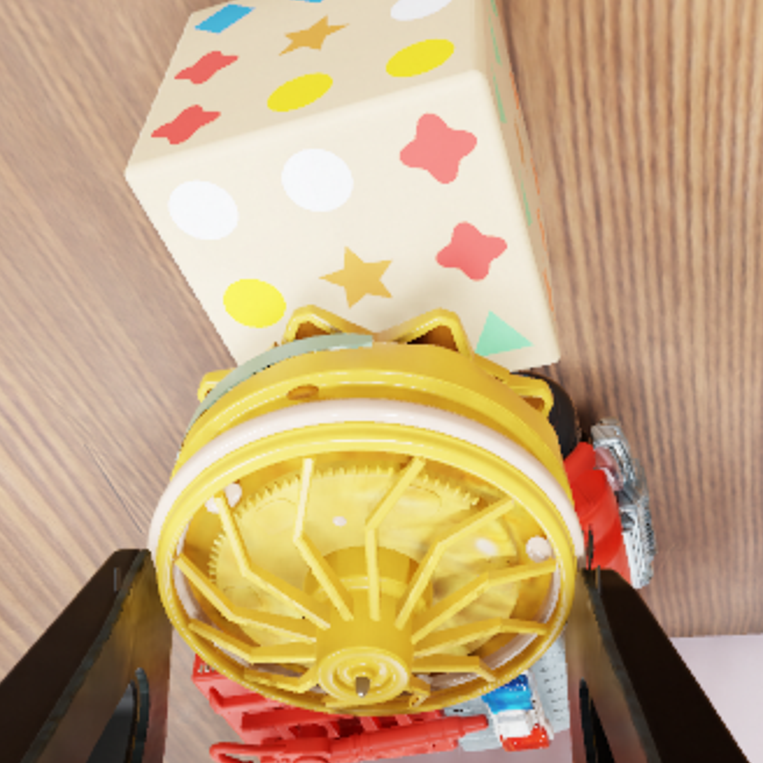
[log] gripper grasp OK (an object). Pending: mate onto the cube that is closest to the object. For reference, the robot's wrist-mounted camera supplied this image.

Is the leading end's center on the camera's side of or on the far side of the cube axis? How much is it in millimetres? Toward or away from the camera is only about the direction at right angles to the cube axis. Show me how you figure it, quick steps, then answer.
Leading end at (377, 455), cube at (361, 278)
Gap along the axis ≈ 24.1 mm
Pushed straight on, it lands at (383, 339)
Its miss has a component of 58.4 px away from the camera
Scale that way ≈ 5.34 px/mm
Offset = 58.4 / 5.34 = 10.9 mm
Answer: 10.9 mm to the far side
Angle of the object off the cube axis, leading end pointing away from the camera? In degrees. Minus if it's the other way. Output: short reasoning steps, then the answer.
If it were straight, the object would be seen about 47° from end-on
It's seen about 41° from end-on
Its back end leans 47 - 41 = 6° towards the camera, so its leading end points away from the camera
Answer: 6
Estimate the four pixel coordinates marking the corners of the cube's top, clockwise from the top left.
(119, 175), (484, 70), (564, 365), (272, 428)
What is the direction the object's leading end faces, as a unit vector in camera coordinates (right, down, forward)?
[-0.01, -0.65, 0.76]
